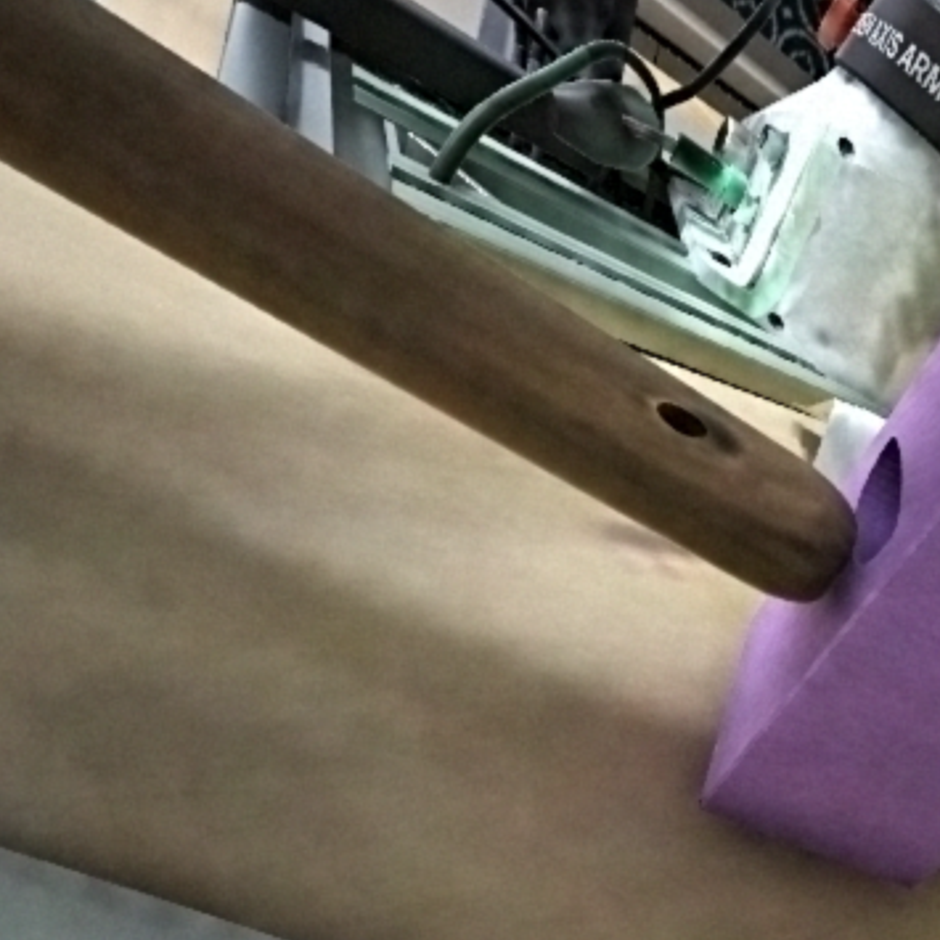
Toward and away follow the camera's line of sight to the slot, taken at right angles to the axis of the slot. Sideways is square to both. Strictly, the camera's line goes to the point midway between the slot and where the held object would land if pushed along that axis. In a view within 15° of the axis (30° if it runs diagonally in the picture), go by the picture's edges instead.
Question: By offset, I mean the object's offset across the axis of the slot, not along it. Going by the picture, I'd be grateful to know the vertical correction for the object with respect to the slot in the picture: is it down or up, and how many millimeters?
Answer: Up, 9.1 mm

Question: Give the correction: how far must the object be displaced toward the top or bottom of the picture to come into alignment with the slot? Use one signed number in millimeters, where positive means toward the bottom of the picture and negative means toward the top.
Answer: -9.1 mm

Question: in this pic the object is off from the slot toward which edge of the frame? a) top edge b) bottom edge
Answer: b
